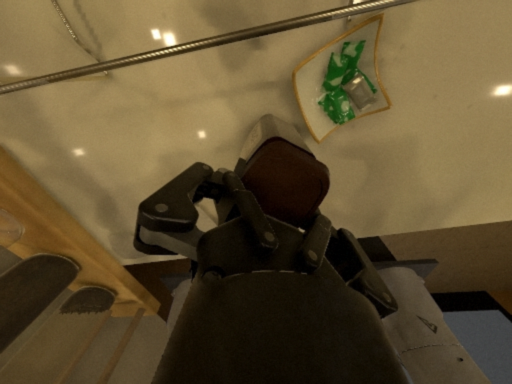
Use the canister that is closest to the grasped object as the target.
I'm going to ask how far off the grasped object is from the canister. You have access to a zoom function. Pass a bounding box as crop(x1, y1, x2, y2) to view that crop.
crop(170, 90, 340, 260)
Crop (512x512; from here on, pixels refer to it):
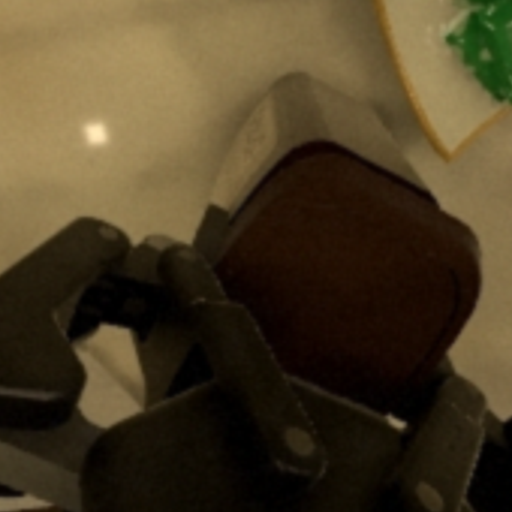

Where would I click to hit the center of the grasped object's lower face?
(308, 324)

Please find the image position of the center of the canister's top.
(303, 289)

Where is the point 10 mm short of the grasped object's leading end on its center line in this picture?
(306, 346)

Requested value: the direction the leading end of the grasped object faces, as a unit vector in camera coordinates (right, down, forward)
[0.12, -0.59, 0.80]

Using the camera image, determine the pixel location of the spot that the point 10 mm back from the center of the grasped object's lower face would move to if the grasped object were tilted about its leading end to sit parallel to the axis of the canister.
(310, 345)

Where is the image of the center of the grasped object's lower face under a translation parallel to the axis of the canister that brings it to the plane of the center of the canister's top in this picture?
(303, 291)

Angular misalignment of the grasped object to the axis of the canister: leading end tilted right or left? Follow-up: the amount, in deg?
7° right

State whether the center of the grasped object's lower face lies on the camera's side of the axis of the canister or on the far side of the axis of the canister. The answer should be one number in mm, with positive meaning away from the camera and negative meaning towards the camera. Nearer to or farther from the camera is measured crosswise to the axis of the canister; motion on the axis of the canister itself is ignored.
0.6
